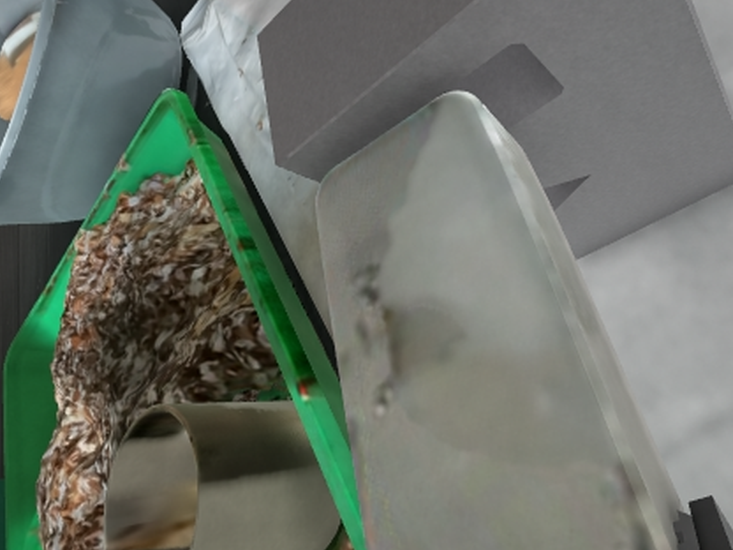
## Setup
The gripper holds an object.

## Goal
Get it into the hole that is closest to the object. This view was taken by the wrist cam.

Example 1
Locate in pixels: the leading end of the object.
x=411, y=154

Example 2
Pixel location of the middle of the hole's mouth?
x=459, y=126

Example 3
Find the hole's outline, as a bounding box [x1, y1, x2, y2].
[354, 37, 566, 189]

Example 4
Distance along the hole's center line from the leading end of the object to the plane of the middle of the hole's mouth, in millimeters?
4.7 mm

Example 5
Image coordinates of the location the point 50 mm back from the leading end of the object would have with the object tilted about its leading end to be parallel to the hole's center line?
x=465, y=339

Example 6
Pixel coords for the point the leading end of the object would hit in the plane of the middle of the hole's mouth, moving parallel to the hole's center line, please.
x=407, y=140

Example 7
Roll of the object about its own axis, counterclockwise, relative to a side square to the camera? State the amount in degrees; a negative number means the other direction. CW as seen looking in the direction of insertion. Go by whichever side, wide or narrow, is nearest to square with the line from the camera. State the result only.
25

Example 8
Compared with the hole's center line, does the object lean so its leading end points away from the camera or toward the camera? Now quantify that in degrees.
away, 5°

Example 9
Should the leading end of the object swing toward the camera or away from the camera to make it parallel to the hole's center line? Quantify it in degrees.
toward, 5°

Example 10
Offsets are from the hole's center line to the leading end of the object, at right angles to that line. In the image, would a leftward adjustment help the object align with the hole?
No

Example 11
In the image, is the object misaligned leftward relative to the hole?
Yes

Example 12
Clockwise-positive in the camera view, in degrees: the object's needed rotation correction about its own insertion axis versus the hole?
-6°
